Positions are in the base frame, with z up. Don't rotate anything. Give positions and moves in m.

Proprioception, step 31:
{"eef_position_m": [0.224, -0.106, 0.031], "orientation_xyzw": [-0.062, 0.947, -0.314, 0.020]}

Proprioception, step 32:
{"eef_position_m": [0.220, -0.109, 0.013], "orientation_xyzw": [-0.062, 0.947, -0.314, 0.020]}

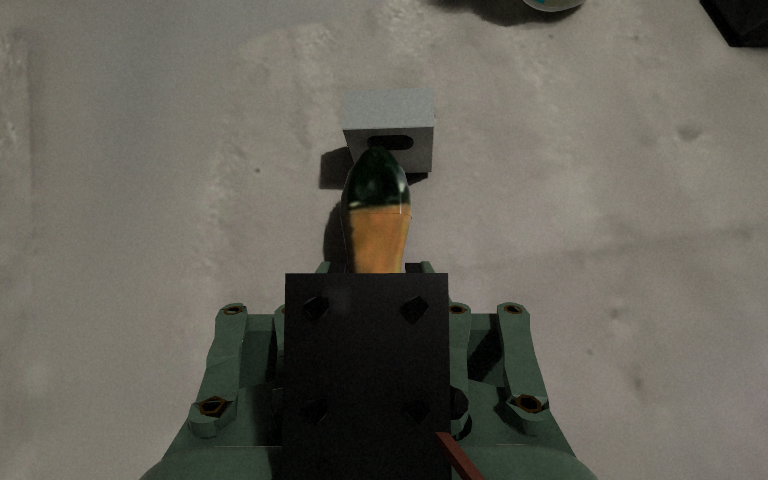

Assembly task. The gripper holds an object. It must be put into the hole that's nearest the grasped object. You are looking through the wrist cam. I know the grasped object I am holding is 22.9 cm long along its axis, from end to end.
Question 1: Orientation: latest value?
[-0.062, 0.947, -0.314, 0.020]
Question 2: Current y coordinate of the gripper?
-0.109 m
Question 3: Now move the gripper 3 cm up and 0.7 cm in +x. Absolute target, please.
[0.227, -0.109, 0.043]
